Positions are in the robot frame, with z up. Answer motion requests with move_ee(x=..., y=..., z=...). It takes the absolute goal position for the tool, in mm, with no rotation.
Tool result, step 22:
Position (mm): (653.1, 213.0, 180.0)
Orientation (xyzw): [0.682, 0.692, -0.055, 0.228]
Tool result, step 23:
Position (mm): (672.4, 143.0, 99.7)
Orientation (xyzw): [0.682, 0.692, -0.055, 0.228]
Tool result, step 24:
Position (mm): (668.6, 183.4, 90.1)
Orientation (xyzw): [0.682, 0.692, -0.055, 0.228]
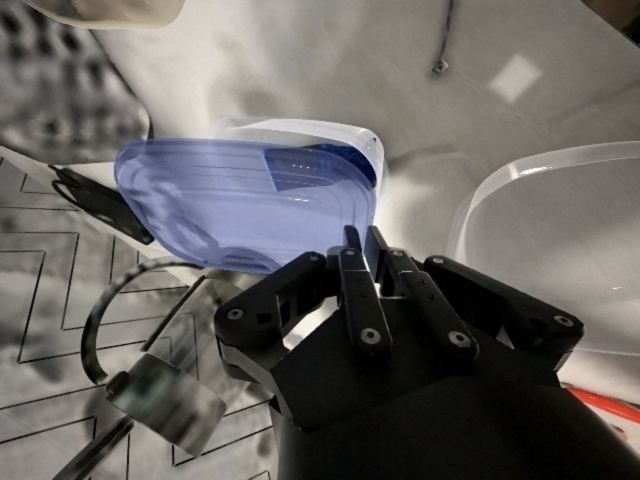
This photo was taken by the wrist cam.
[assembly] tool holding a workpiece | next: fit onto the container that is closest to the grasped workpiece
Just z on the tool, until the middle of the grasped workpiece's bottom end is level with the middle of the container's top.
move_ee(x=668.6, y=183.4, z=49.6)
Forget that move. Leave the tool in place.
move_ee(x=668.6, y=183.4, z=90.1)
